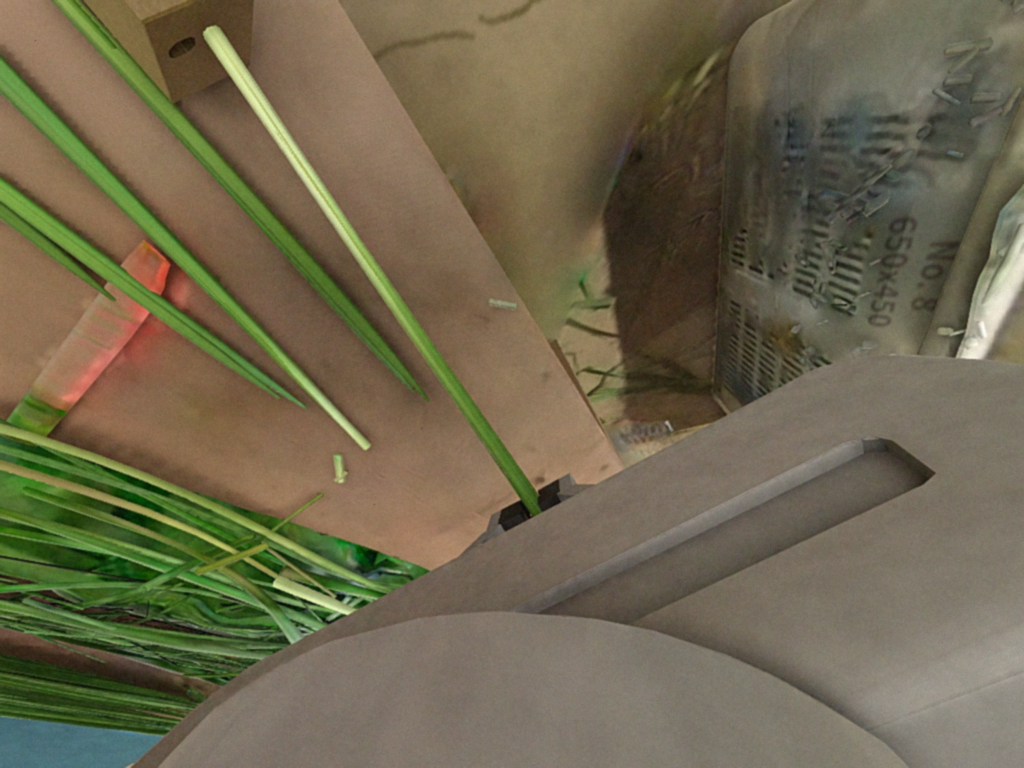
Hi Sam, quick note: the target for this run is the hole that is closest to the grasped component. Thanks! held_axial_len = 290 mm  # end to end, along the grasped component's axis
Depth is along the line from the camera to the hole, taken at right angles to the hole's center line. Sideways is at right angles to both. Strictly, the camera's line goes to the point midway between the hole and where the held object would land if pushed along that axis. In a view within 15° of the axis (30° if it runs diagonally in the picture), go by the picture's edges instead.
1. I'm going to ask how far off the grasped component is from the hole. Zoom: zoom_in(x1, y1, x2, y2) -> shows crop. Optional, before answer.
zoom_in(90, 0, 290, 200)
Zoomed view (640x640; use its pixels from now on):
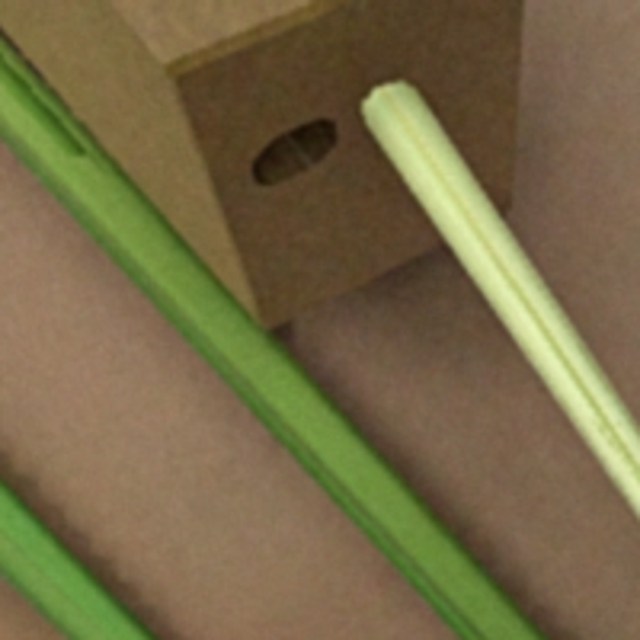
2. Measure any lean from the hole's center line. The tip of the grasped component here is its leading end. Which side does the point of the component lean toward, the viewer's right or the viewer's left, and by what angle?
The viewer's right, 4.0°
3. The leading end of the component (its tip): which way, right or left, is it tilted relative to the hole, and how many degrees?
Right, 4.0°
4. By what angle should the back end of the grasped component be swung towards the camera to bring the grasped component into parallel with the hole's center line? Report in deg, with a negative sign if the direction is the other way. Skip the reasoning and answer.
-13.5
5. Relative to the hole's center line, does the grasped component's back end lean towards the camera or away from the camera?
Towards
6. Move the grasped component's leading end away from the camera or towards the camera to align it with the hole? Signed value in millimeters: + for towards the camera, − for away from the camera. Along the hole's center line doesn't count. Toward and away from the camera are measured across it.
-9.9
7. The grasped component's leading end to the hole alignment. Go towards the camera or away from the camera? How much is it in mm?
9.9 mm away
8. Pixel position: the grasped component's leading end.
(380, 91)
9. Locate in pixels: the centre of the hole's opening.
(295, 152)
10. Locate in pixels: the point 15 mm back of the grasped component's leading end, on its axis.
(515, 289)
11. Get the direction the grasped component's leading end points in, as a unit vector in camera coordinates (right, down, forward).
[-0.50, -0.81, -0.31]
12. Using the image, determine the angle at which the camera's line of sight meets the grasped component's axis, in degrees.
58.2
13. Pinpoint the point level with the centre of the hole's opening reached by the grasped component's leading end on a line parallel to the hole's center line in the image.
(348, 49)
